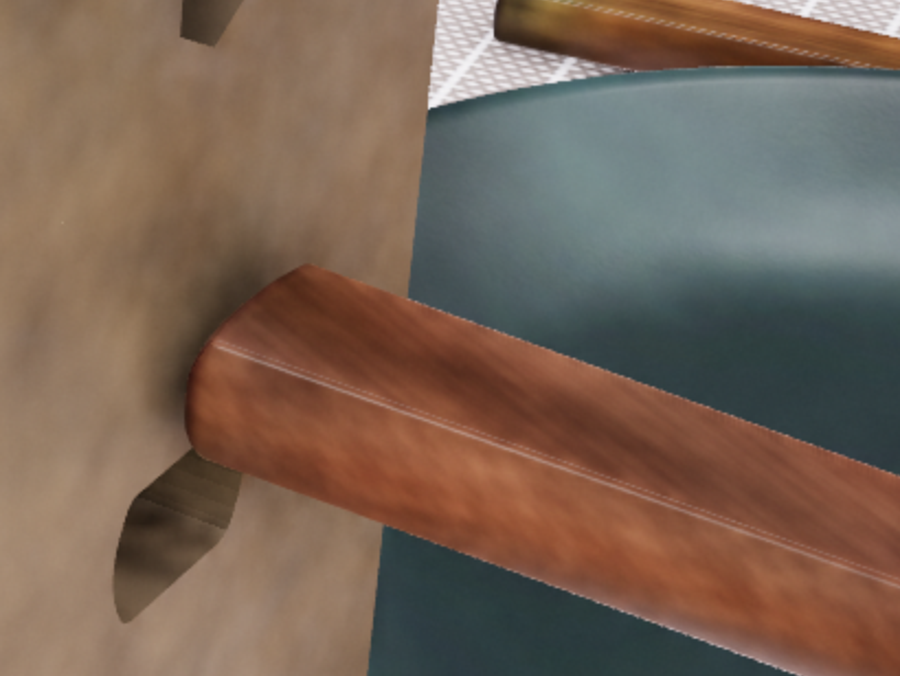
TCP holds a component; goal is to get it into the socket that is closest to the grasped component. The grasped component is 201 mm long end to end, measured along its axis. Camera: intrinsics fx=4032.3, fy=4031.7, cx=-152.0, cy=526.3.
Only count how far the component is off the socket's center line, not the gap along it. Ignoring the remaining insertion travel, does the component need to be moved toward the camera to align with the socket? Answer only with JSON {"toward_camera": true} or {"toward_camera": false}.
{"toward_camera": false}

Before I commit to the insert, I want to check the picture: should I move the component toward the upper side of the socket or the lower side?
Move it toward the lower side in the picture.
